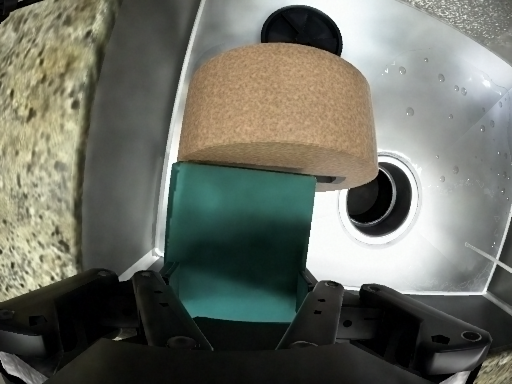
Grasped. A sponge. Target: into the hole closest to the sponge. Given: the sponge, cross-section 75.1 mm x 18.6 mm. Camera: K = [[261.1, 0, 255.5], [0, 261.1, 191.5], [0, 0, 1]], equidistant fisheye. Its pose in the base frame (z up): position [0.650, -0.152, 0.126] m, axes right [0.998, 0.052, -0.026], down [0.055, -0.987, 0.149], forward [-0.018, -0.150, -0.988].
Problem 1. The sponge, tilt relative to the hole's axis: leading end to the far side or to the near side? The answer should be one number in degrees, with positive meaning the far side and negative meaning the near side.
-9
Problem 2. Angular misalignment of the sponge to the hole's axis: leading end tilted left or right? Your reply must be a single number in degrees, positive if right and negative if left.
3
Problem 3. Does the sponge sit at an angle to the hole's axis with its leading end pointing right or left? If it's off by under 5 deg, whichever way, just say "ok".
ok
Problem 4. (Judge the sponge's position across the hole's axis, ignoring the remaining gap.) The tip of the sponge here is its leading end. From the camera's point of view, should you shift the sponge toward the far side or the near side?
The far side
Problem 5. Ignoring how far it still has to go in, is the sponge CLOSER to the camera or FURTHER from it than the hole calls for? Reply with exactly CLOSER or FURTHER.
CLOSER
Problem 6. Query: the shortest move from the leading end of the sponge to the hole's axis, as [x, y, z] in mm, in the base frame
[18.4, -9.1, -28.0]
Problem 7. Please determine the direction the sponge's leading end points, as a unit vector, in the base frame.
[0.05, 0.99, -0.16]
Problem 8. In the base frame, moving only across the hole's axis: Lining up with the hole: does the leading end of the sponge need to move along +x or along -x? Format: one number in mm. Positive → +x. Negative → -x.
18.4
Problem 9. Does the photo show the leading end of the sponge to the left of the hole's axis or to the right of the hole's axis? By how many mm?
left, 18.3 mm
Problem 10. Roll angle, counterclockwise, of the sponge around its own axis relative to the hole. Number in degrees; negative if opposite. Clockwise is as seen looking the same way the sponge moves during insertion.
-1
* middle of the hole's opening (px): (277, 176)
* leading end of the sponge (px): (245, 167)
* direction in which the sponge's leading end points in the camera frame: [0.10, -0.99, 0.01]
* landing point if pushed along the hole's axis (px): (246, 162)
